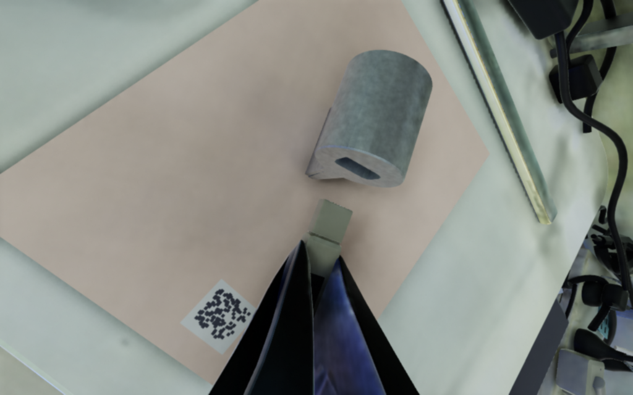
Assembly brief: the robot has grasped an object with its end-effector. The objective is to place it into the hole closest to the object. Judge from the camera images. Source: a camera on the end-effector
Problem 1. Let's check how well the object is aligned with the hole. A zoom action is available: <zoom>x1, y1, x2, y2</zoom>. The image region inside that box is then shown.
<zoom>250, 140, 430, 320</zoom>
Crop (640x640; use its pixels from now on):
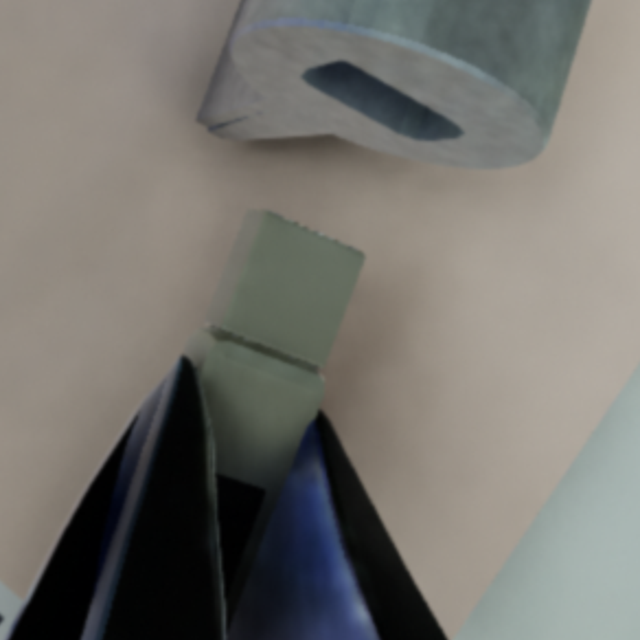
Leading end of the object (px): [307, 230]
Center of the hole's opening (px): [382, 104]
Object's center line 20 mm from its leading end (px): [233, 426]
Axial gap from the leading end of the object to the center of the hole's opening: 15.6 mm
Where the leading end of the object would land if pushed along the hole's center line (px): [358, 85]
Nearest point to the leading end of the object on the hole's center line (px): [334, 245]
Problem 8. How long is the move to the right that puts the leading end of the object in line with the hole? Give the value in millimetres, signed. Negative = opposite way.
3.0
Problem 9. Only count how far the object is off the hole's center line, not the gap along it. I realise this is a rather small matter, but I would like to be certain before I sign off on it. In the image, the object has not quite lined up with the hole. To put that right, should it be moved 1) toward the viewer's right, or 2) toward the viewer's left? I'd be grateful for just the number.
1
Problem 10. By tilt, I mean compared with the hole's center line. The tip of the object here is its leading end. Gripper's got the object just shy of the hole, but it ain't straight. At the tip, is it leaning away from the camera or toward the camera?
Toward
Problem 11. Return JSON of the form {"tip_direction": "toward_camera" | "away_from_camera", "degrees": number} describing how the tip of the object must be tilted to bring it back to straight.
{"tip_direction": "away_from_camera", "degrees": 5}
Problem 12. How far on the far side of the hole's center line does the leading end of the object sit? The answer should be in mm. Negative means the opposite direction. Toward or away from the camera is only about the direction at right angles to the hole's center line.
-3.2
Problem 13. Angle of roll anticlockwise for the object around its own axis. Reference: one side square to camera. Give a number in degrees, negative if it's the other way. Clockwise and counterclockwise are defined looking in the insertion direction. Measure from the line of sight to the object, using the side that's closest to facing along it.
-27
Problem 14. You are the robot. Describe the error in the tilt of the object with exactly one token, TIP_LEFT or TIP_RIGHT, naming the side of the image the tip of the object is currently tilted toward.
TIP_RIGHT
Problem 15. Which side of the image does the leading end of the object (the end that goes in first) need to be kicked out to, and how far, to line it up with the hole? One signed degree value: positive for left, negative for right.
2°
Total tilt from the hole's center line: 5 degrees
